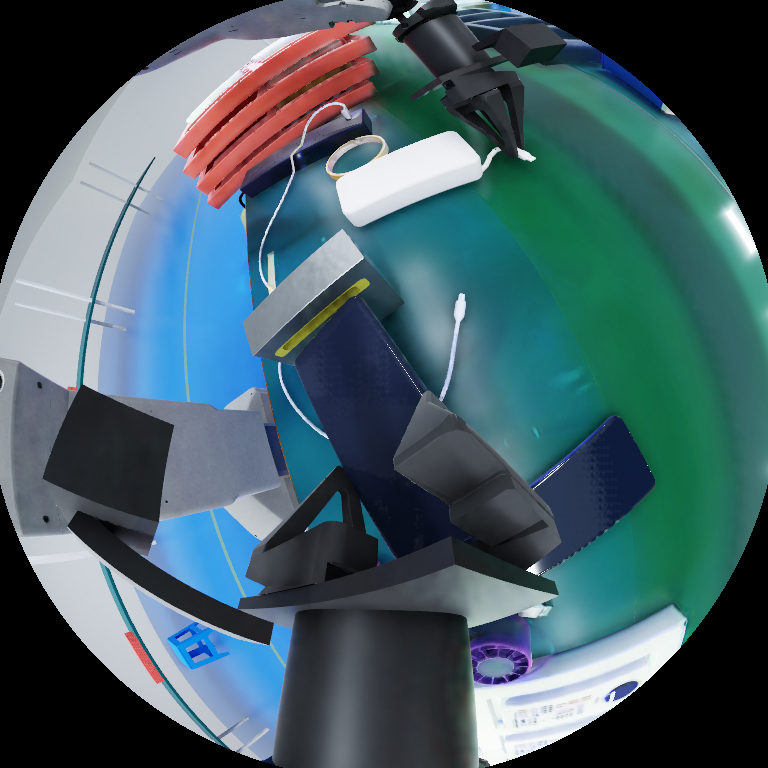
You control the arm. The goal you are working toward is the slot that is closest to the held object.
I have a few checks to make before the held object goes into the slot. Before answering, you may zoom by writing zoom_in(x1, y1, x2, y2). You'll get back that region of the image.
zoom_in(180, 210, 600, 630)
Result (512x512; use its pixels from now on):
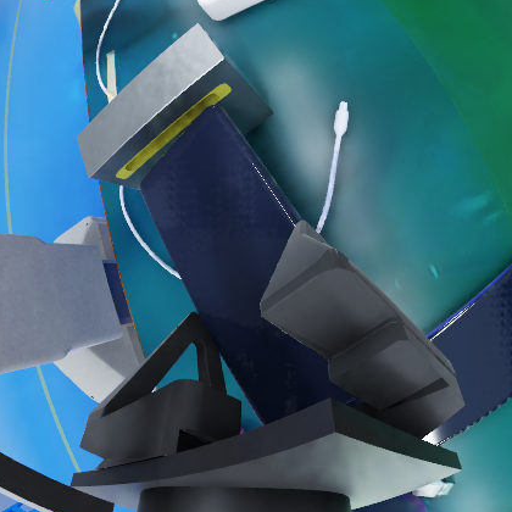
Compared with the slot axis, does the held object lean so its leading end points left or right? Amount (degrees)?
1.9 degrees left
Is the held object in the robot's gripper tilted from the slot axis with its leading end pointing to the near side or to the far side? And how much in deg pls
6.2 degrees to the far side
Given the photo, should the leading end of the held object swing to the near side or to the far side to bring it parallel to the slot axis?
near side
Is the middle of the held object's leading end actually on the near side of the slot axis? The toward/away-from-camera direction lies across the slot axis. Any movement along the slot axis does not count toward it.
no
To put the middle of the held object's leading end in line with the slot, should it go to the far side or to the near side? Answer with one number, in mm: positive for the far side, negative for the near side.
-2.9
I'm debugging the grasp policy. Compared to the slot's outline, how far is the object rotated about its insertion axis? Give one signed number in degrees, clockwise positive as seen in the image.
-7.1°
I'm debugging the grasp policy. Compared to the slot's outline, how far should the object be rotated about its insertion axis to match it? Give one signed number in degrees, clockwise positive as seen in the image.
7.1°
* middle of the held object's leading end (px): (175, 145)
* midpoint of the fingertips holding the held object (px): (250, 280)
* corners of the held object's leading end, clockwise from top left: (208, 102), (217, 107), (147, 183), (137, 181)
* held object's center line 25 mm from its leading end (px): (192, 176)
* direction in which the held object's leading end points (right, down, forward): [-0.49, -0.78, 0.39]
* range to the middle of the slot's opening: 20.2 cm
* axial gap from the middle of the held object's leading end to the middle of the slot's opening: 7.7 mm
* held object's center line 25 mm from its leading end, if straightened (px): (192, 179)
